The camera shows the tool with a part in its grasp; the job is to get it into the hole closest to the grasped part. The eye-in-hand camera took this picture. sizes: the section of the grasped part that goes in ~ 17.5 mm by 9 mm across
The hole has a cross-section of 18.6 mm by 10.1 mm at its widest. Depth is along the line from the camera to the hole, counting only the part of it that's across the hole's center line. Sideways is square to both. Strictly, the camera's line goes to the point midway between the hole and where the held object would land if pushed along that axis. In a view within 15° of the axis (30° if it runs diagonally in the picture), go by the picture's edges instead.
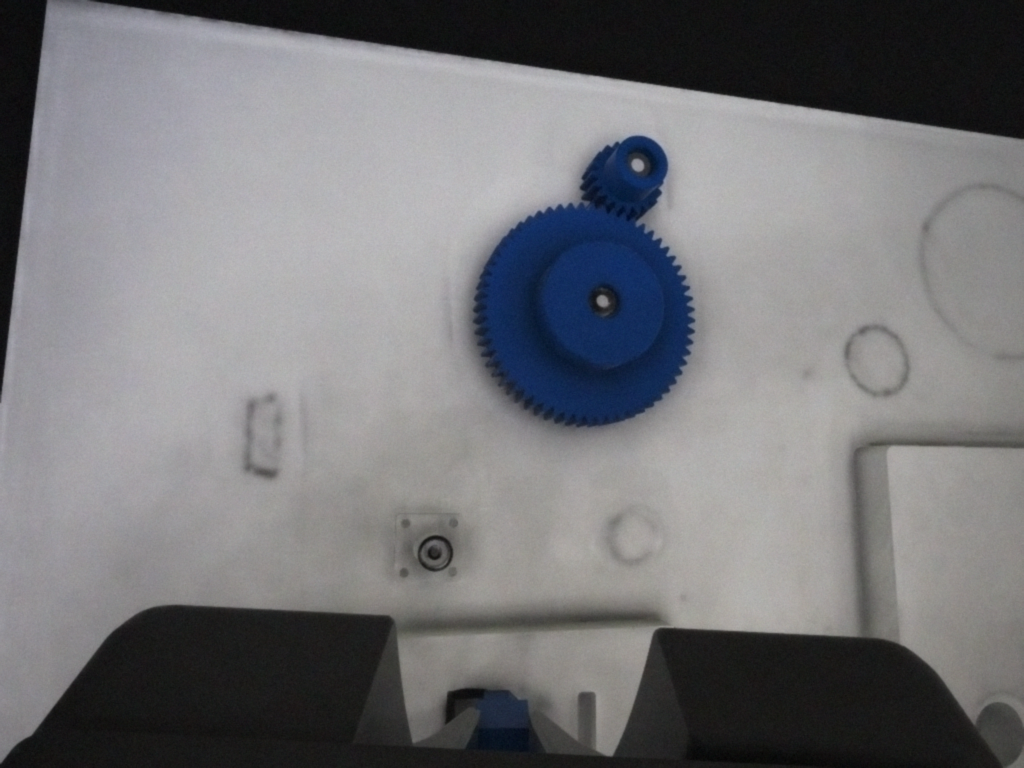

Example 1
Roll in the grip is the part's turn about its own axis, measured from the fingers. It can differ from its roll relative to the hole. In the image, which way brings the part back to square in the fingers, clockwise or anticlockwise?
clockwise

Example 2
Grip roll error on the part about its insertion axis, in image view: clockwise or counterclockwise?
counterclockwise

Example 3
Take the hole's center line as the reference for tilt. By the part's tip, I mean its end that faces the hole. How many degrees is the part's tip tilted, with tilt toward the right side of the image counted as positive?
13.1°

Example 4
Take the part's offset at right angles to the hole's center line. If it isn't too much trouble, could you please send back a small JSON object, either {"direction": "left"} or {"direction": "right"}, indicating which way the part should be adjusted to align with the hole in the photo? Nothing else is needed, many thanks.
{"direction": "left"}

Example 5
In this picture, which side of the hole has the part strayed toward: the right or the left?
It has strayed toward the right.

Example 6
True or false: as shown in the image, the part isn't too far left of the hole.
True
